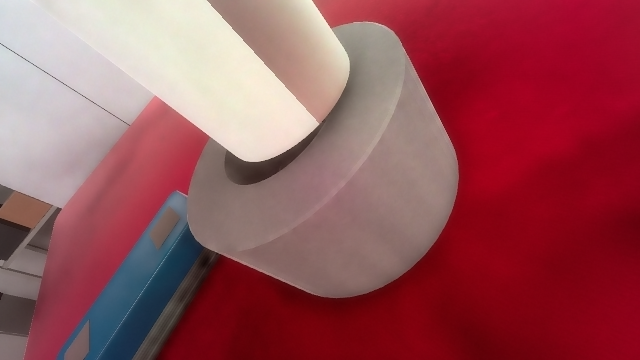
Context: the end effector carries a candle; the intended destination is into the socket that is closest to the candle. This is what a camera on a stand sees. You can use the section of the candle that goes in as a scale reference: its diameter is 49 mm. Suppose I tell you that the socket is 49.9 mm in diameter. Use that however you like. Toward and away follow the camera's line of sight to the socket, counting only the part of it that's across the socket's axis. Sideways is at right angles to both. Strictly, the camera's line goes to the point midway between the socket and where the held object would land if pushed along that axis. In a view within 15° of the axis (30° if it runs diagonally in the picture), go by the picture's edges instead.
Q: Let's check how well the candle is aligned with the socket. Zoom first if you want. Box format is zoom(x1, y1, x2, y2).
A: zoom(160, 0, 500, 340)
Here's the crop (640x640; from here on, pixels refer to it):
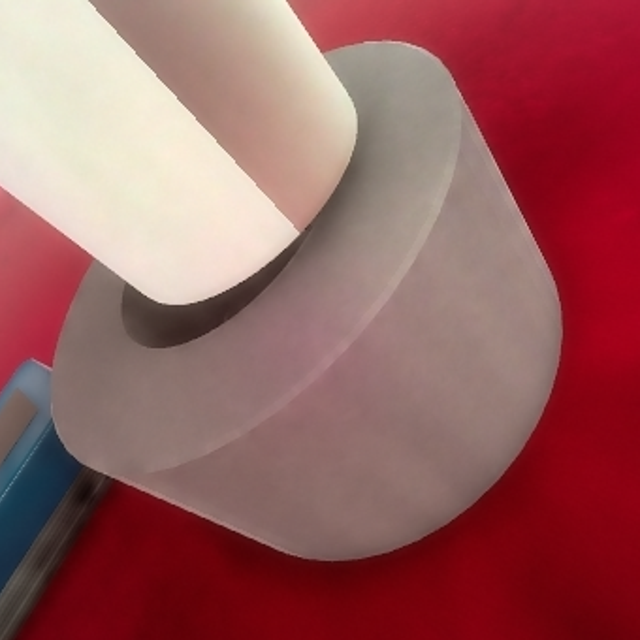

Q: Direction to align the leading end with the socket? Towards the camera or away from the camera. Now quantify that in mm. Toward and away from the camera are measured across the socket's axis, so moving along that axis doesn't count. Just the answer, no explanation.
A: away, 0.4 mm

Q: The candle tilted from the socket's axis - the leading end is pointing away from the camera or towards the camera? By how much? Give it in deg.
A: towards, 1°

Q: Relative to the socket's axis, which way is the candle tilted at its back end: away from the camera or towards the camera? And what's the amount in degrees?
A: away, 1°

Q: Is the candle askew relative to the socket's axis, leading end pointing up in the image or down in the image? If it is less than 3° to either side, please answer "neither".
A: neither

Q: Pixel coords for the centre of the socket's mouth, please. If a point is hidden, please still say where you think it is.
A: x=216, y=228

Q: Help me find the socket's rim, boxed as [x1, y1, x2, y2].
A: [121, 123, 332, 348]

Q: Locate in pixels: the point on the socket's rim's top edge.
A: x=314, y=125

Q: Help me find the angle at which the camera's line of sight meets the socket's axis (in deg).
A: 65°

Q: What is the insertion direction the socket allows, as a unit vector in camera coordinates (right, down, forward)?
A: [0.58, 0.51, 0.63]

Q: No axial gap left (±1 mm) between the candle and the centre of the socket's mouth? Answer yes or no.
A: yes

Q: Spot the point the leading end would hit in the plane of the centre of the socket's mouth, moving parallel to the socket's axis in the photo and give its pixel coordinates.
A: x=245, y=199
